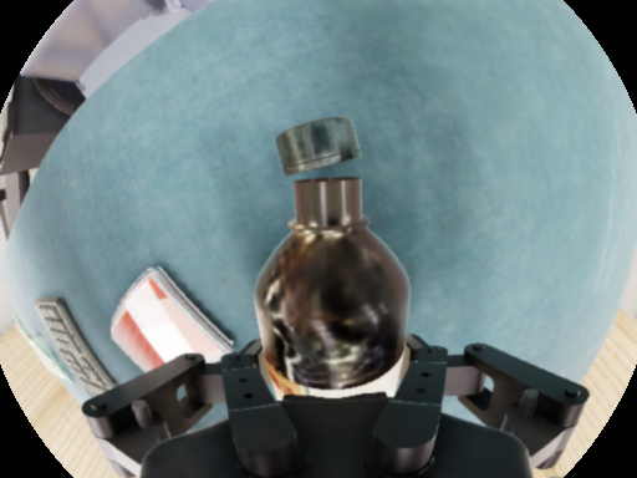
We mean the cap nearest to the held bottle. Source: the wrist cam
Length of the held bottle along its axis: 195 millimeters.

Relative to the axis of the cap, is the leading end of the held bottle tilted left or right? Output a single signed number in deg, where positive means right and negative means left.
11

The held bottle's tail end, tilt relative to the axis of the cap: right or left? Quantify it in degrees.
11° left
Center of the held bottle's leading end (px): (326, 179)
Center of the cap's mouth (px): (322, 166)
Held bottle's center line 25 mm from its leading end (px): (330, 244)
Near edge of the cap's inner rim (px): (322, 166)
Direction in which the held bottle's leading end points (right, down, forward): [-0.06, -0.95, -0.30]
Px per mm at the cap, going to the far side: 0.0
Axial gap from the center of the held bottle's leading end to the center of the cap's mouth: 4.8 mm
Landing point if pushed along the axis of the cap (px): (323, 166)
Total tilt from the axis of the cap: 11°
